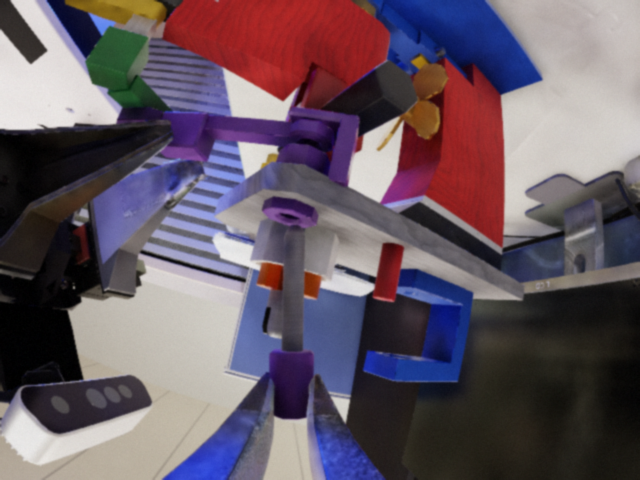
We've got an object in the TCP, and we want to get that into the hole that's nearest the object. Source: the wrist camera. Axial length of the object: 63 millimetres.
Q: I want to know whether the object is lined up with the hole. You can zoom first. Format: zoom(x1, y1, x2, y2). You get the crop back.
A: zoom(230, 200, 360, 330)
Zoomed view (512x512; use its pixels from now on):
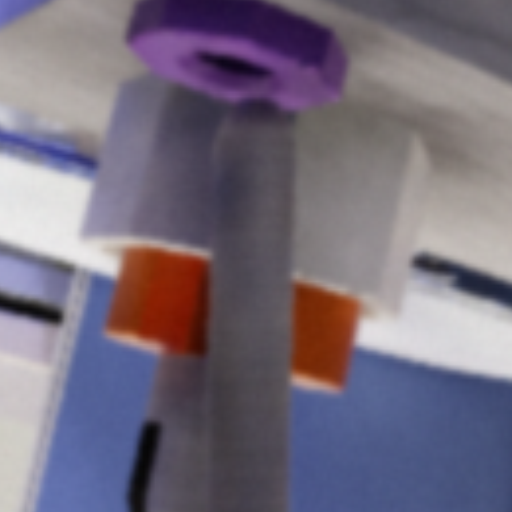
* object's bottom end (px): (256, 102)
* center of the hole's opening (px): (231, 73)
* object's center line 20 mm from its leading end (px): (249, 336)
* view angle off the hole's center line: 74 deg
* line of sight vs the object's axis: 75 deg
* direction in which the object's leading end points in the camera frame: [0.01, -0.98, 0.21]
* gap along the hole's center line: 2.2 mm
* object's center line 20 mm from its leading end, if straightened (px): (200, 329)
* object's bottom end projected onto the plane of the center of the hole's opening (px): (262, 78)
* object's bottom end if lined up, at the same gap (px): (225, 97)
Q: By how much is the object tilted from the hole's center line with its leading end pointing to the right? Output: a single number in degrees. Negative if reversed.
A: -12
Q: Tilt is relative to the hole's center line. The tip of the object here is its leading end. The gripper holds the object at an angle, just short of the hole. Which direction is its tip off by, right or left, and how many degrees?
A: Left, 12 degrees
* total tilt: 12 deg
